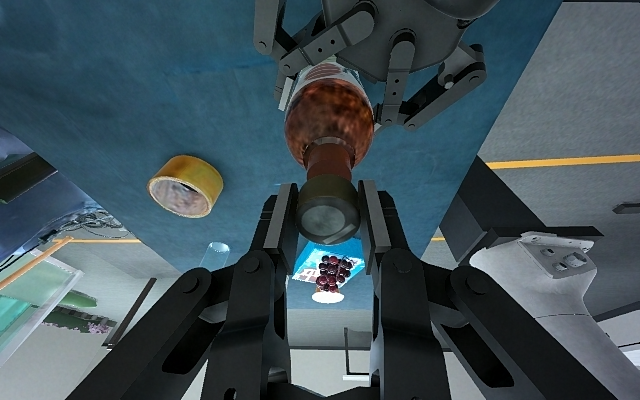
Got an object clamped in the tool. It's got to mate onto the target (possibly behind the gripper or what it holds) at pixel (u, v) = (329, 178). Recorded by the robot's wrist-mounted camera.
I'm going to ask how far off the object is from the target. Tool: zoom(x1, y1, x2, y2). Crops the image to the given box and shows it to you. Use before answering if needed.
zoom(270, 130, 400, 260)
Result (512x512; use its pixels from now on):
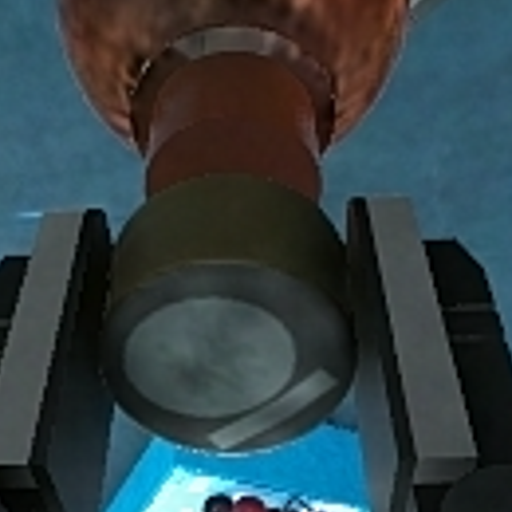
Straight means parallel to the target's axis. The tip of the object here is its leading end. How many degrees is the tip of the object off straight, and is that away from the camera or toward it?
10°, away from the camera
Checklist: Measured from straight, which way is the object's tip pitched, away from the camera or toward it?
The tip is pitched 10° away from the camera.
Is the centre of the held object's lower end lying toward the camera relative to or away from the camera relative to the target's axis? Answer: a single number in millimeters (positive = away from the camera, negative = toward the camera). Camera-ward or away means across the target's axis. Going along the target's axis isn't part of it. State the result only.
2.5
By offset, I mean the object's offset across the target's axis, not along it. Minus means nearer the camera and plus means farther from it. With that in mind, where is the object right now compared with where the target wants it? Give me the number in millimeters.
+2.5 mm
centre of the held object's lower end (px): (228, 277)
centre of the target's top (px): (232, 190)
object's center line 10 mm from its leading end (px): (228, 325)
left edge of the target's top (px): (143, 192)
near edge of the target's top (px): (232, 114)
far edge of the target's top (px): (233, 255)
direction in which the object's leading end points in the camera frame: [0.04, -0.57, 0.82]
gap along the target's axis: 14.7 mm
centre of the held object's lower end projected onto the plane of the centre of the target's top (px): (228, 204)
